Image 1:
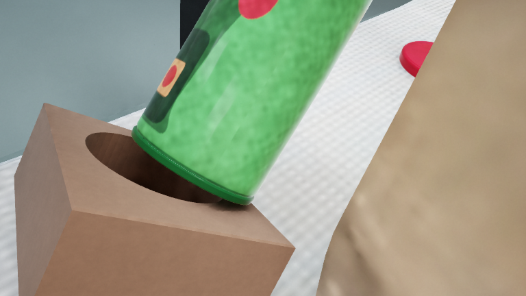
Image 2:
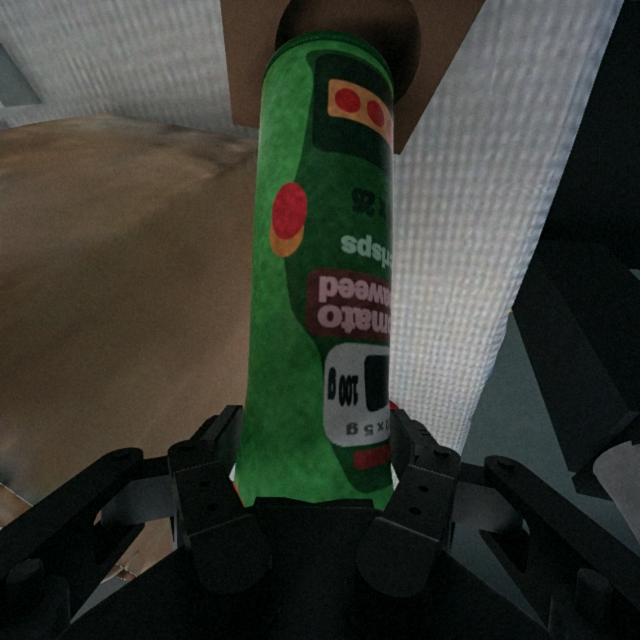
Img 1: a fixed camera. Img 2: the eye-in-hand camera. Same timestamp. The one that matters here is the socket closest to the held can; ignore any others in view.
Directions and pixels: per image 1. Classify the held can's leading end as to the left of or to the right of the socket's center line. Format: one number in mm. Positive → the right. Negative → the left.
+15

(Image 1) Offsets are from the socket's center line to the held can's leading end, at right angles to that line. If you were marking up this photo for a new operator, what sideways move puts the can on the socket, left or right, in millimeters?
Left, 15 mm

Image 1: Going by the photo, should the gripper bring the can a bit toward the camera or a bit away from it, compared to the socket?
A bit toward the camera, 1 mm.

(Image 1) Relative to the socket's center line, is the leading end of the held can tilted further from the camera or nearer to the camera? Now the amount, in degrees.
nearer, 5°

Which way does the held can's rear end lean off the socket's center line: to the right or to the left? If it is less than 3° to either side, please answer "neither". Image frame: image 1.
right
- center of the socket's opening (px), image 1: (158, 165)
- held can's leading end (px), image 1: (192, 167)
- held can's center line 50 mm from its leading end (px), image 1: (246, 79)
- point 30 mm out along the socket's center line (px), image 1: (184, 109)
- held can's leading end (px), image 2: (327, 96)
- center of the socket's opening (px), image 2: (346, 63)
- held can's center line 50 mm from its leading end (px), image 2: (324, 185)
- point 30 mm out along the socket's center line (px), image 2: (345, 111)
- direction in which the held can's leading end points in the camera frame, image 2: [0.04, -0.99, 0.14]
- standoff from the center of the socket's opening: 6 mm
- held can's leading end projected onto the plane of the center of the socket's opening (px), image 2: (328, 88)
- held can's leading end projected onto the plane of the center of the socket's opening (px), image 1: (187, 177)
